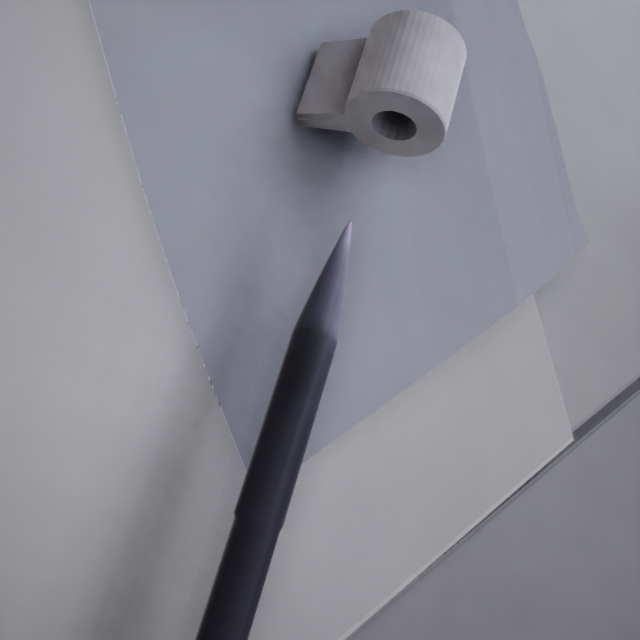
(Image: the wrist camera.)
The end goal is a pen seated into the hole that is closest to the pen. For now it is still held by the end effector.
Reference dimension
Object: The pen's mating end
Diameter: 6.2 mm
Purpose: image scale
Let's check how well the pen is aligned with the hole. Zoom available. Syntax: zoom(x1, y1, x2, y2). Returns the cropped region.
zoom(200, 50, 570, 420)
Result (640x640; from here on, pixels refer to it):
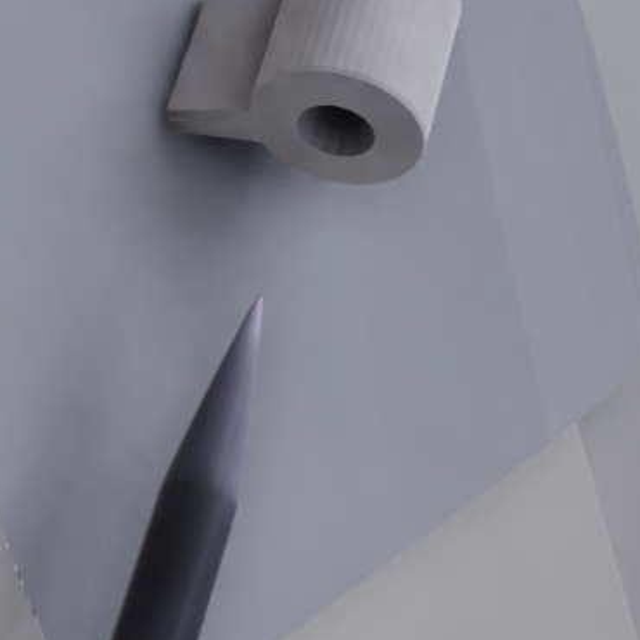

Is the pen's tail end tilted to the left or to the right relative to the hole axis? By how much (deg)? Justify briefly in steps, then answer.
Leading end at (259, 297)
30 mm back along its center line: (187, 535)
If it were straight, that would be at (187, 536)
The difference has a component of 0.2 px to the left
At about 9.22 px/mm, that's 0.2 / 9.22 = 0.0 mm
Its tail end leans asin(0.0 / 30) = 0° that way
=> 0°

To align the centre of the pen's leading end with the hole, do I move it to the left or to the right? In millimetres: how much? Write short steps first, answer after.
Leading end at (259, 297), hole at (335, 131)
Gap along the axis ≈ 25.0 mm
Pushed straight in, it lands at (312, 122)
Its miss has a component of 25.0 px to the left
Scale that way ≈ 8.11 px/mm
Offset = 25.0 / 8.11 = 3.1 mm
=> Right, 3.1 mm

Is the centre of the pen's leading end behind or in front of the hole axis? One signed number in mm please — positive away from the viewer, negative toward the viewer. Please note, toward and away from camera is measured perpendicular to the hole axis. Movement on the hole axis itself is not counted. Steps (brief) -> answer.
Leading end at (259, 297), hole at (335, 131)
Gap along the axis ≈ 25.0 mm
Pushed straight in, it lands at (312, 122)
Its miss has a component of 2.3 px toward the viewer
Scale that way ≈ 4.89 px/mm
Offset = 2.3 / 4.89 = 0.5 mm
=> -0.5

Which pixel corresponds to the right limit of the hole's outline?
(374, 142)

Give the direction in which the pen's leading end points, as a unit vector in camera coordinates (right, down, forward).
[0.27, -0.91, 0.32]

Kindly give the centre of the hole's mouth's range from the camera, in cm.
15.3 cm
